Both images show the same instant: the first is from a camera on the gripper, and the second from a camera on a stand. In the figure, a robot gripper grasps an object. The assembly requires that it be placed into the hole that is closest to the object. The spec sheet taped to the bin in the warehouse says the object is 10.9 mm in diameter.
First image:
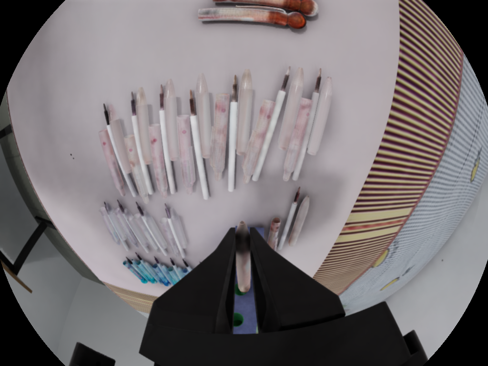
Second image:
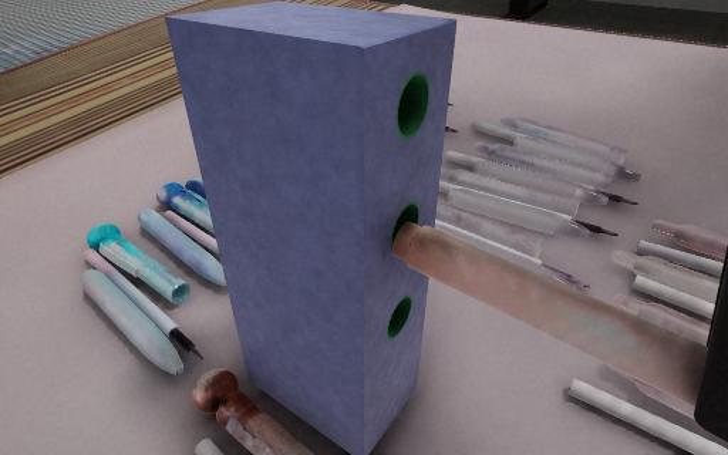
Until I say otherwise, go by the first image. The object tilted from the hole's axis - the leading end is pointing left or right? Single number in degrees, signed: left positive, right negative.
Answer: 0.4
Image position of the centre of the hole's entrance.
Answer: (240, 289)
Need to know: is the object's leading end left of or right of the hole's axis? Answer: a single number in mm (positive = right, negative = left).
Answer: 3.6
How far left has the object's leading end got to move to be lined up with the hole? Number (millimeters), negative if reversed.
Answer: 3.6
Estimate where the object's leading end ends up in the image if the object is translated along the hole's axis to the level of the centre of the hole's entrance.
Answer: (244, 288)
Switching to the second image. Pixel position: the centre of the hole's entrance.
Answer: (405, 228)
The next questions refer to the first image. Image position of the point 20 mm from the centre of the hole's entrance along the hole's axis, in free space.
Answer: (239, 280)
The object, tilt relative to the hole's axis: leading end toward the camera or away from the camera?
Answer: toward
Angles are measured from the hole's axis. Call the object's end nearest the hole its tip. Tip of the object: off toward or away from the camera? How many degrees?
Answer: Toward, 4.2°
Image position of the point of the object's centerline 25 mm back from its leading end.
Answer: (243, 275)
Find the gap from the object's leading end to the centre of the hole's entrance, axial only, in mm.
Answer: 1.2
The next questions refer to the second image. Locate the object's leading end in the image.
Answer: (402, 238)
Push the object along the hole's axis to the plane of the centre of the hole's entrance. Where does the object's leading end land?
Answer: (398, 237)
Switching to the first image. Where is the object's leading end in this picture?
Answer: (244, 288)
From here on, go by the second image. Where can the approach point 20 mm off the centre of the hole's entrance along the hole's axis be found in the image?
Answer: (480, 257)
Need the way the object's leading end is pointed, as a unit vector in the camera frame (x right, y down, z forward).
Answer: [-0.81, -0.38, 0.44]
